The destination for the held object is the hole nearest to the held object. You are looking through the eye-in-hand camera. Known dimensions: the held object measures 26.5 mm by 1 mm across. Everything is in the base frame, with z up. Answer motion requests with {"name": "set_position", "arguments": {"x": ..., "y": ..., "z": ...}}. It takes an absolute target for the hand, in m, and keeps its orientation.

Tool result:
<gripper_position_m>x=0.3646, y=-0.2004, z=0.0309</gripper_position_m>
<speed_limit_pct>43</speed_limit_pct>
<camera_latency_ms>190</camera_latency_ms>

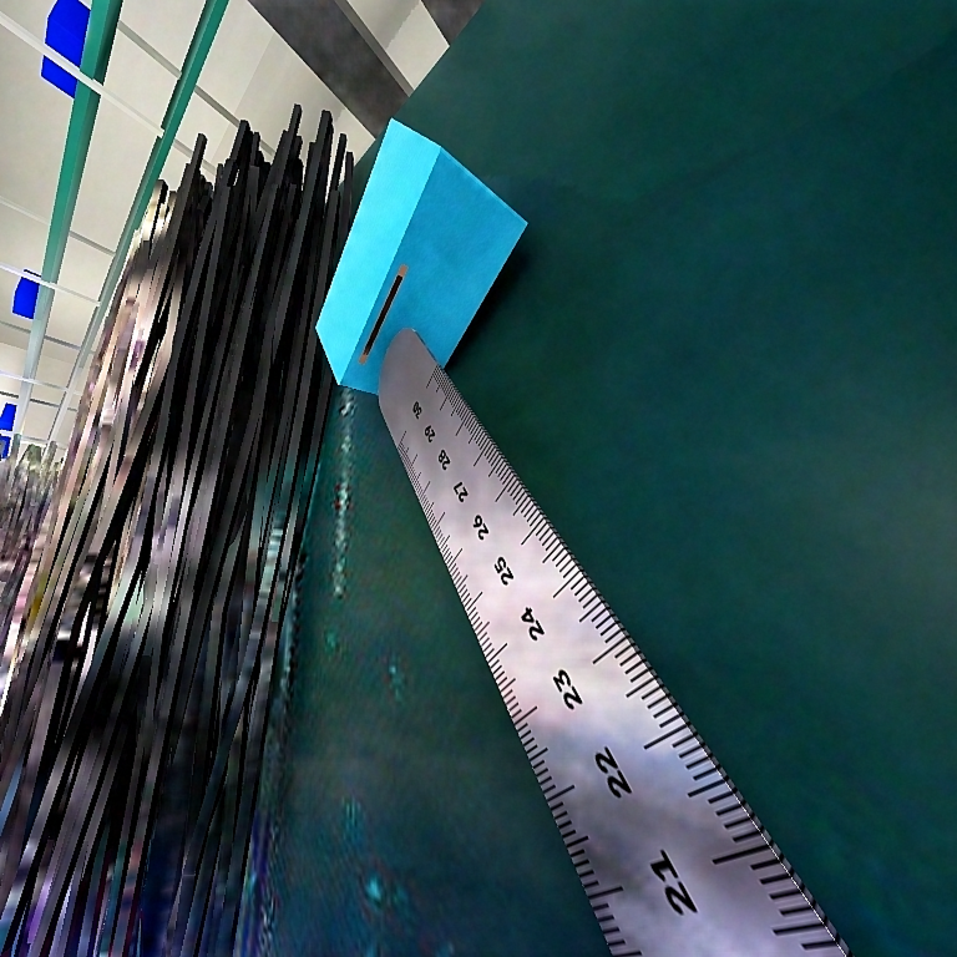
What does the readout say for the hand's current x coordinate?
0.3646
